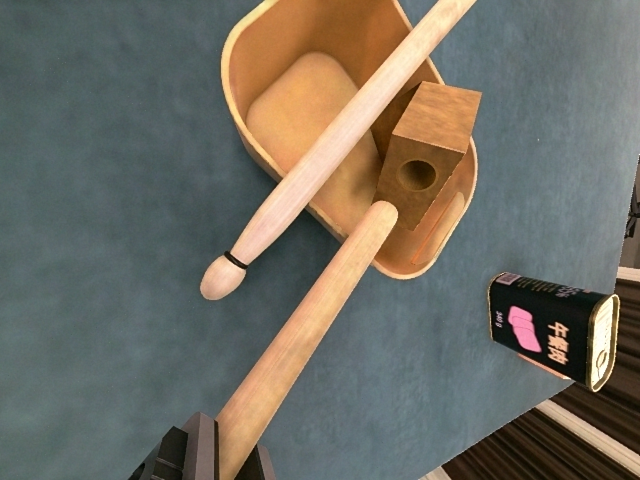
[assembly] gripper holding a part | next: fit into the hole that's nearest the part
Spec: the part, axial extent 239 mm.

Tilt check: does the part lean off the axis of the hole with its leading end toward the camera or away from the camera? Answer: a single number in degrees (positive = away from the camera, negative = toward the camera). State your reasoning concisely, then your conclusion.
Leading end at [386, 209]
50 mm back along its center line: [336, 282]
If it were straight, that would be at [348, 290]
The difference has a component of 0.3 px toward the camera
At about 0.77 px/mm, that's 0.3 / 0.77 = 0.4 mm
Its back end leans asin(0.4 / 50) = 0° that way
Answer: 0
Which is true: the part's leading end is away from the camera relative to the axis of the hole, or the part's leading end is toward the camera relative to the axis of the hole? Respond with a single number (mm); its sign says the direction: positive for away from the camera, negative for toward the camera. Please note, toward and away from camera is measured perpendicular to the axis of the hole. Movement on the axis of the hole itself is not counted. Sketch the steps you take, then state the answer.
Leading end at [386, 209], hole at [416, 176]
Gap along the axis ≈ 13.0 mm
Pushed straight in, it lands at [393, 193]
Its miss has a component of 23.3 px away from the camera
Scale that way ≈ 1.53 px/mm
Offset = 23.3 / 1.53 = 15.2 mm
Answer: +15.2
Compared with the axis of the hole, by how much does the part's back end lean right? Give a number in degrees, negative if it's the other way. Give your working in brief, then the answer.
Leading end at [386, 209]
50 mm back along its center line: [336, 282]
If it were straight, that would be at [348, 290]
The difference has a component of 14.3 px left
At about 2.34 px/mm, that's 14.3 / 2.34 = 6.1 mm
Its back end leans asin(6.1 / 50) = 7° that way, so its leading end points right
Answer: -7
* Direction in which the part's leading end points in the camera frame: [0.57, -0.70, 0.42]
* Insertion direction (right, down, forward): [0.47, -0.76, 0.45]
